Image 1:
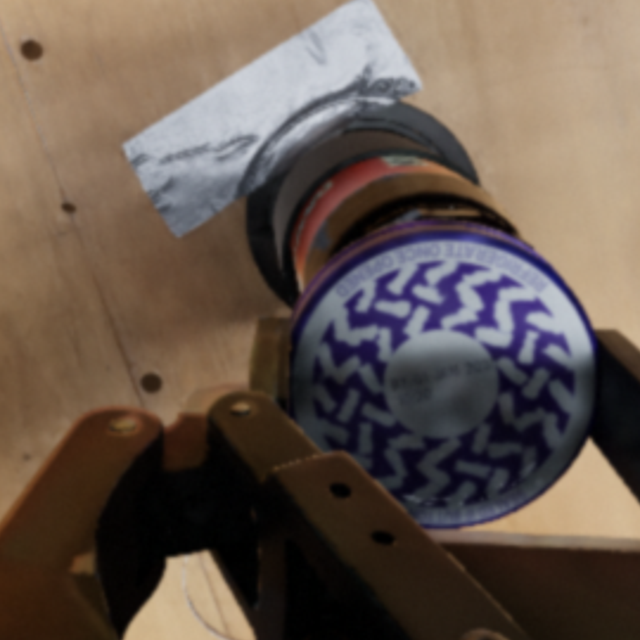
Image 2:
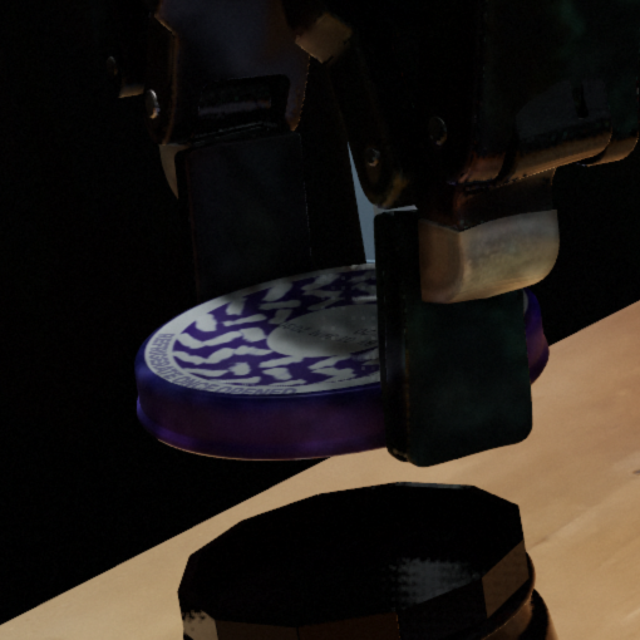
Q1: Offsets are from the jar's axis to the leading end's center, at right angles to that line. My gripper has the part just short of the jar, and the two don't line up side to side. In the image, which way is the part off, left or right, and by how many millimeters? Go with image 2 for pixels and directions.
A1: Right, 3 mm
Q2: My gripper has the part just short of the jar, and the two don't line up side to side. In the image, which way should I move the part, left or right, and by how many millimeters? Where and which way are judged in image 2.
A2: Left, 3 mm
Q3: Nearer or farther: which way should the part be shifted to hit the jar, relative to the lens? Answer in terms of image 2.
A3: Farther
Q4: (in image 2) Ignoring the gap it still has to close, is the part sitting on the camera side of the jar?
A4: Yes
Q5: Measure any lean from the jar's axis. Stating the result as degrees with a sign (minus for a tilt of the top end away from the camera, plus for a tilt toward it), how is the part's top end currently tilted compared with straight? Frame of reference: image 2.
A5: +4°
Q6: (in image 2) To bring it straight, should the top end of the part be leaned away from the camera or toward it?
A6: Lean it 4 degrees away from the camera.
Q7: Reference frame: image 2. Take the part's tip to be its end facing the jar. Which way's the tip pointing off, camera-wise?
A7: Away from the camera.
